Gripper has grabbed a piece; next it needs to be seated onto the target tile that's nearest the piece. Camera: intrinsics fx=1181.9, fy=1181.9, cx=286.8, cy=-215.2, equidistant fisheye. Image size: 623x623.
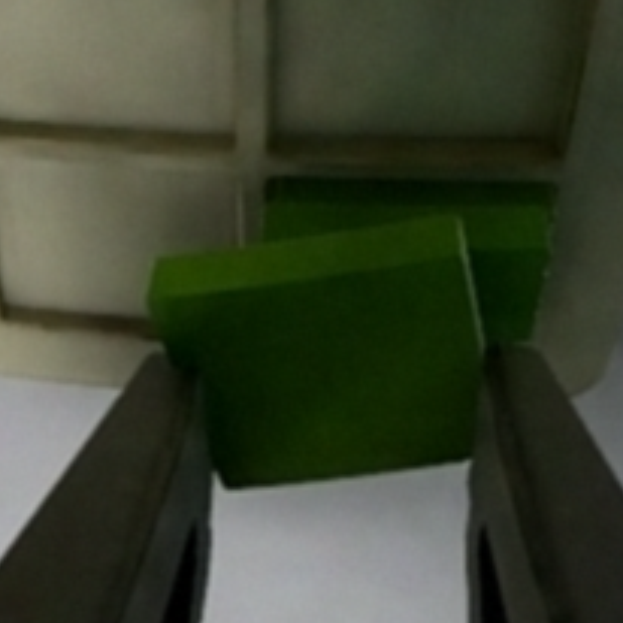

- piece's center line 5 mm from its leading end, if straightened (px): (332, 390)
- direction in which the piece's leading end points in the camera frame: [0.04, -0.30, 0.95]
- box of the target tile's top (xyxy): [257, 243, 554, 409]

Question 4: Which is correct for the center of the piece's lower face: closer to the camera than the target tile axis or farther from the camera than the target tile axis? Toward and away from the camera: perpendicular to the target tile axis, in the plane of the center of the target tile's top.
closer

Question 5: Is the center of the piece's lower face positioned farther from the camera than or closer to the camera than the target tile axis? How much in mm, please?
closer, 6 mm

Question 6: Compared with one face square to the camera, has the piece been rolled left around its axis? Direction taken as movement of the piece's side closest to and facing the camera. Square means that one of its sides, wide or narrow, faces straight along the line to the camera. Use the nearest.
yes
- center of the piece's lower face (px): (333, 343)

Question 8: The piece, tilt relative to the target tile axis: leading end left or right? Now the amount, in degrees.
left, 1 degree
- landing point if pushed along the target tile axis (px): (335, 297)

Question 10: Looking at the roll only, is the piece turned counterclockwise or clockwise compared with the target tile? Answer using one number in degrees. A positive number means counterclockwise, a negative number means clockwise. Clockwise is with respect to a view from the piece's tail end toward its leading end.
13

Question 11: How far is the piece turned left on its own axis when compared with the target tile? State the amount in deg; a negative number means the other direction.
13

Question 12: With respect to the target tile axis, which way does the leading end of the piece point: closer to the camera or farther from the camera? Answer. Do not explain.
farther

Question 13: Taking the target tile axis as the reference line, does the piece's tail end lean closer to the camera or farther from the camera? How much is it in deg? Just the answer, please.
closer, 9 degrees
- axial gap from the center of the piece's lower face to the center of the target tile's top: 5 mm
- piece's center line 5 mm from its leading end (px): (333, 384)
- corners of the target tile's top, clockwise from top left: (257, 243), (554, 248), (515, 409), (261, 405)
